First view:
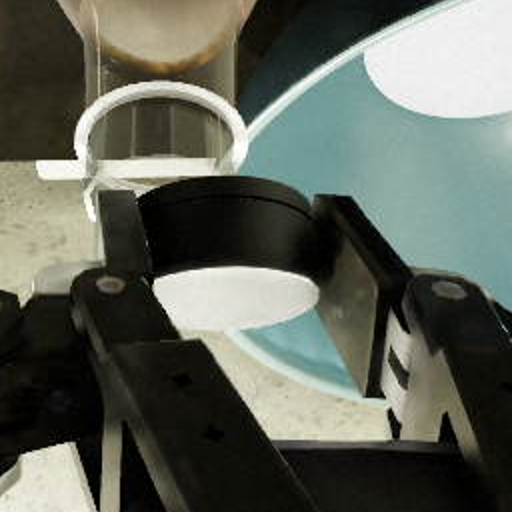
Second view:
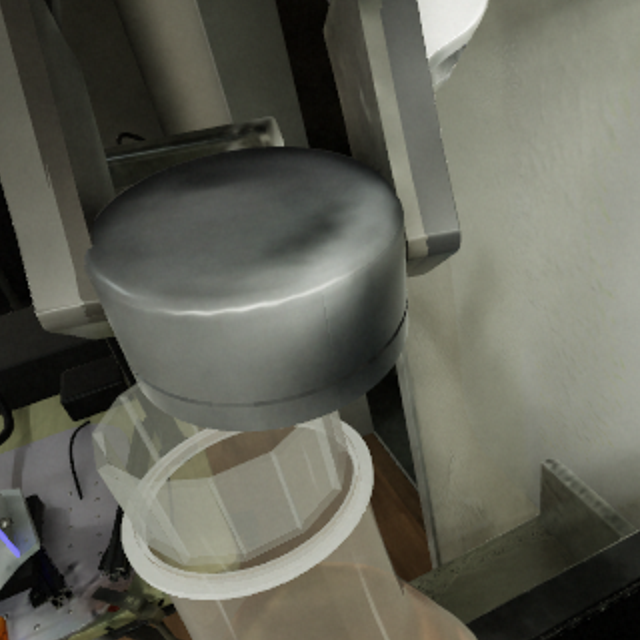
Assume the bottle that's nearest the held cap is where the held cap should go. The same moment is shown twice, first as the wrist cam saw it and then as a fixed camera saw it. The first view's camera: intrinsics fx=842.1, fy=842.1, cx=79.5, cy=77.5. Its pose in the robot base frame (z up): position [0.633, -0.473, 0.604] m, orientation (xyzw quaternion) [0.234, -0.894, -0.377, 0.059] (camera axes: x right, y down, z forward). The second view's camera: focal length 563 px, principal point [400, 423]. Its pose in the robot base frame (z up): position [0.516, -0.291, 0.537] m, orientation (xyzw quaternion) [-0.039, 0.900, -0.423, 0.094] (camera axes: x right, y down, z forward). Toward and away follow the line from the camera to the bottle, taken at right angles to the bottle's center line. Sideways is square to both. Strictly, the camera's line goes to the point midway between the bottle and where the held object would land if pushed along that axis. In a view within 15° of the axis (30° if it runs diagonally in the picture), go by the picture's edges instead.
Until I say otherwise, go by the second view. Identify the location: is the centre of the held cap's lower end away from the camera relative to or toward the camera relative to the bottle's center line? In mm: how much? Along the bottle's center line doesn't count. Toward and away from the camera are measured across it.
3.5 mm away

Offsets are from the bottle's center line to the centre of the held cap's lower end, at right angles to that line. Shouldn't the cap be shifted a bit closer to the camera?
Yes

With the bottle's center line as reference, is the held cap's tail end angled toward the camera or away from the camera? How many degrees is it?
10.8° toward

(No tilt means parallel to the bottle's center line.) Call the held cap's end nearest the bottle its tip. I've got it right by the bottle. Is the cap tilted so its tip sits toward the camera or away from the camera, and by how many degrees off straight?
Tip away from the camera, 10.8°
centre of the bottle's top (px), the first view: [159, 203]
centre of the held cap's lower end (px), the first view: [215, 216]
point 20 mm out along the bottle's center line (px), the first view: [159, 284]
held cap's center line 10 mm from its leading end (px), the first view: [220, 262]
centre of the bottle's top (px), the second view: [212, 404]
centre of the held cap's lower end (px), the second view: [274, 331]
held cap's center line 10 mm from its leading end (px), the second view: [261, 269]
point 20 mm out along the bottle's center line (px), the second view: [153, 268]
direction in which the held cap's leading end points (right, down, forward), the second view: [0.01, 0.67, 0.74]
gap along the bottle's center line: 5.8 mm
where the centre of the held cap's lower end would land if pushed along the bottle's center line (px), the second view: [285, 365]
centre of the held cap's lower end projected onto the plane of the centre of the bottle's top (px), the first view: [214, 193]

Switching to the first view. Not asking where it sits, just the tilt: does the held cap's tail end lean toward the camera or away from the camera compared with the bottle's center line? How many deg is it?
11.0° away

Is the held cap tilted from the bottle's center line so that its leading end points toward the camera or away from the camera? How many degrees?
11.0° toward
